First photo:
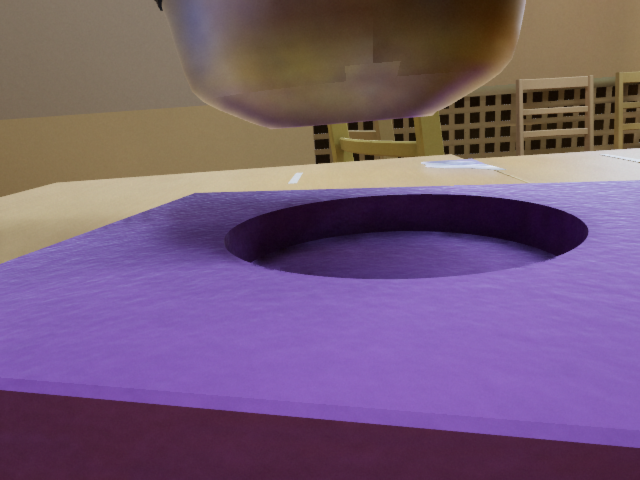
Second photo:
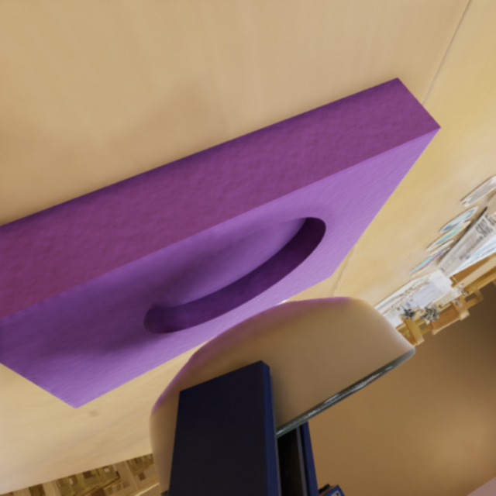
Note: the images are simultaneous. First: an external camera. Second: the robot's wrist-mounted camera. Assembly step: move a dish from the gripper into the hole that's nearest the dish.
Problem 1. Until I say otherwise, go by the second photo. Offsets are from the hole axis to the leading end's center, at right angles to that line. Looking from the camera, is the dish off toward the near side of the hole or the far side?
Near side
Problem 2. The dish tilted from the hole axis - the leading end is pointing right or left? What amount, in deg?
Right, 1.4 deg
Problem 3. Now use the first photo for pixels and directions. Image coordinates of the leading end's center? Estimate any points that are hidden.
(350, 122)
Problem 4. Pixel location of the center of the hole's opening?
(395, 223)
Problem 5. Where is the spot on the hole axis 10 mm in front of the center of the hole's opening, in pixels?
(394, 184)
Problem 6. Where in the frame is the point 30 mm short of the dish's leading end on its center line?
(341, 7)
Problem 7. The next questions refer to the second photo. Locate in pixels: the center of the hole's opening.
(239, 279)
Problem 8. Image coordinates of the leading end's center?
(245, 333)
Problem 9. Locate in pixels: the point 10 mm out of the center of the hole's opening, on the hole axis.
(250, 299)
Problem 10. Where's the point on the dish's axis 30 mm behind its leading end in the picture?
(286, 412)
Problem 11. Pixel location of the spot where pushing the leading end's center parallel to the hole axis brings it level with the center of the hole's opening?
(212, 276)
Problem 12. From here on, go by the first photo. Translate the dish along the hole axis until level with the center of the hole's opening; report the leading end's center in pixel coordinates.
(355, 209)
